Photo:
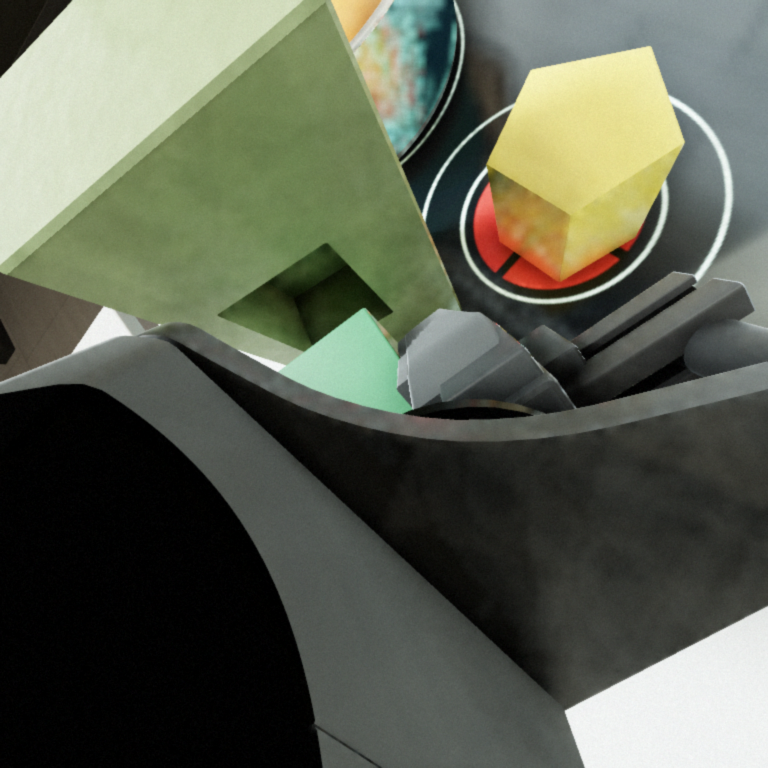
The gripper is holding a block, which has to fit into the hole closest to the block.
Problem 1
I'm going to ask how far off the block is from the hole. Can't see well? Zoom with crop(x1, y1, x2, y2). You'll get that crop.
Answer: crop(140, 130, 510, 500)
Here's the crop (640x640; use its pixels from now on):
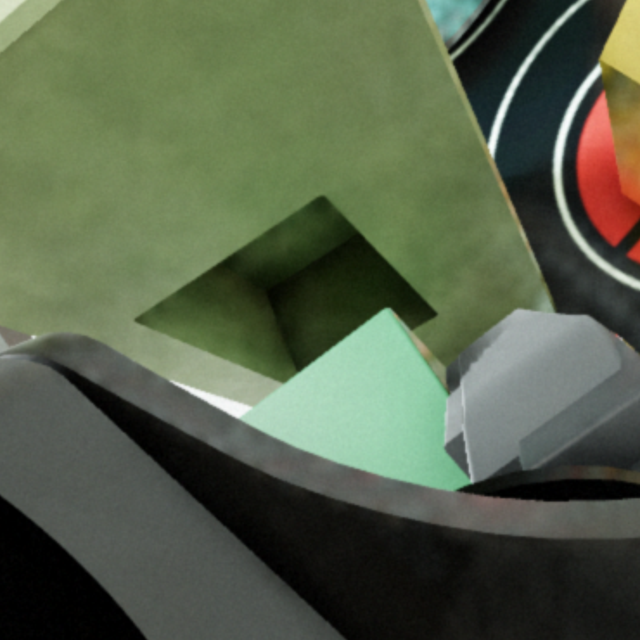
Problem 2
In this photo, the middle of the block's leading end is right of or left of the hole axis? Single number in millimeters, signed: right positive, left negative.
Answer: 1
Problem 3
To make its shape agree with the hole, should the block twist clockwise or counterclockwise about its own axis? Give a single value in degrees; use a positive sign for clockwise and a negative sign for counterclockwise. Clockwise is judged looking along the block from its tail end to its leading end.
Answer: -4.6
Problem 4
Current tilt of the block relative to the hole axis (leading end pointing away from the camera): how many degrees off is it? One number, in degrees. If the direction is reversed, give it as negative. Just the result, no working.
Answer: -4.3
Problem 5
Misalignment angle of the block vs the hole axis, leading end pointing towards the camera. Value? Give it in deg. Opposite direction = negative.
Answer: 4.3
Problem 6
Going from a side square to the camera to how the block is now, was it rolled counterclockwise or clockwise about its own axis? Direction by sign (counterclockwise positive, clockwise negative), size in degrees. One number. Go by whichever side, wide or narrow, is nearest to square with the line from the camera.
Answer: 11.0
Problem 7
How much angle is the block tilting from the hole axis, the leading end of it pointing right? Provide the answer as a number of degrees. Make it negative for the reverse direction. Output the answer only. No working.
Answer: -10.5
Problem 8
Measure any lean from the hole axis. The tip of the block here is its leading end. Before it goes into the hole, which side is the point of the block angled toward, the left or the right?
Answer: It's angled toward the left.
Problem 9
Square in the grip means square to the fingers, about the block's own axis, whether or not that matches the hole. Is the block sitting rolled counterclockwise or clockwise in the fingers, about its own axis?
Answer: clockwise
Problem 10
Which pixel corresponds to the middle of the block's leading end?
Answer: x=349, y=400
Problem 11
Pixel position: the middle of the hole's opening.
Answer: x=311, y=317
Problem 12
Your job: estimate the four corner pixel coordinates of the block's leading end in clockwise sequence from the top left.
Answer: x=201, y=443, x=387, y=304, x=449, y=370, x=325, y=459
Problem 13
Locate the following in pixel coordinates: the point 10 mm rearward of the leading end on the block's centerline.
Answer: x=388, y=459
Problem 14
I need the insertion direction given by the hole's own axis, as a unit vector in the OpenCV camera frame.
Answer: [-0.39, -0.88, 0.28]
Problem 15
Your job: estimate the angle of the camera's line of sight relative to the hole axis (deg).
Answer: 60.4°
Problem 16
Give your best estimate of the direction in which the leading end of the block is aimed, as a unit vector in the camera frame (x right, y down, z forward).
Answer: [-0.55, -0.81, 0.18]
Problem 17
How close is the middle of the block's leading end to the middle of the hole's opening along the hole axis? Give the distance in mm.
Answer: 14 mm
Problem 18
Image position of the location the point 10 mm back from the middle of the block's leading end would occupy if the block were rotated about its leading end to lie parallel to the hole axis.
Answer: x=376, y=464
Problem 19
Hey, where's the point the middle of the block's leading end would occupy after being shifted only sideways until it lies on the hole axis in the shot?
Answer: x=345, y=400
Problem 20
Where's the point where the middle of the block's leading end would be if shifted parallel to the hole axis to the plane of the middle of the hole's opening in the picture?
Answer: x=315, y=316
